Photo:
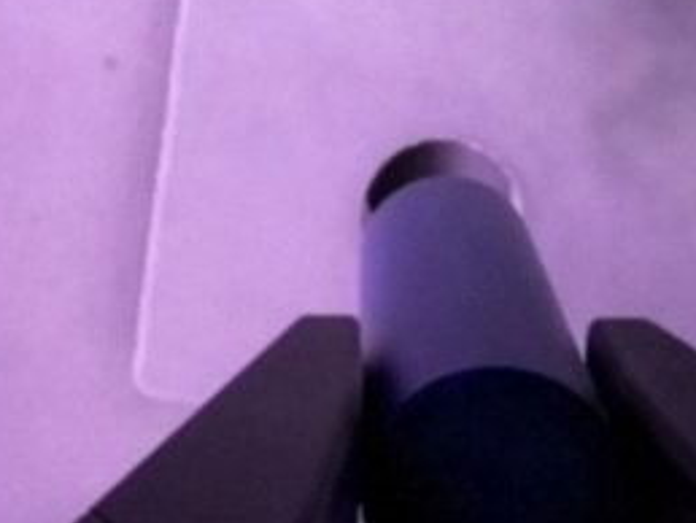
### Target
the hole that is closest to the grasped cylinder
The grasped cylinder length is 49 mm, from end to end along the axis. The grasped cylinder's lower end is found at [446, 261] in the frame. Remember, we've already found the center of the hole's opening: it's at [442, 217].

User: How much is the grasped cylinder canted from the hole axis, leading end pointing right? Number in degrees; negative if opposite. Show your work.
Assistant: Leading end at [446, 261]
30 mm back along its center line: [469, 380]
If it were straight, that would be at [461, 382]
The difference has a component of 8.7 px right
At about 14.25 px/mm, that's 8.7 / 14.25 = 0.6 mm
Its back end leans asin(0.6 / 30) = 1° that way, so its leading end points left
=> -1
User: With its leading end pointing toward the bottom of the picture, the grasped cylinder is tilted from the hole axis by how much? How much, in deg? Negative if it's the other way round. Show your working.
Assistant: Leading end at [446, 261]
30 mm back along its center line: [469, 380]
If it were straight, that would be at [461, 382]
The difference has a component of 2.1 px toward the top of the picture
At about 13.92 px/mm, that's 2.1 / 13.92 = 0.2 mm
Its back end leans asin(0.2 / 30) = 0° that way
=> 0
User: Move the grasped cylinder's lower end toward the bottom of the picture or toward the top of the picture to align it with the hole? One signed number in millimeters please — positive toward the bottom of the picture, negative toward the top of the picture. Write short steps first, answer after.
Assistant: Leading end at [446, 261], hole at [442, 217]
Gap along the axis ≈ 27.1 mm
Pushed straight in, it lands at [437, 189]
Its miss has a component of 27.4 px toward the top of the picture
Scale that way ≈ 9.21 px/mm
Offset = 27.4 / 9.21 = 3.0 mm
=> 3.0
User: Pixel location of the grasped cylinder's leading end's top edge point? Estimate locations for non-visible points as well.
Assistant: [446, 174]
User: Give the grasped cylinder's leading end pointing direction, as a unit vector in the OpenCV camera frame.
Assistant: [0.00, -0.06, 1.00]
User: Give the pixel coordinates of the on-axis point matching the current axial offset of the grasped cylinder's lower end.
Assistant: [451, 294]
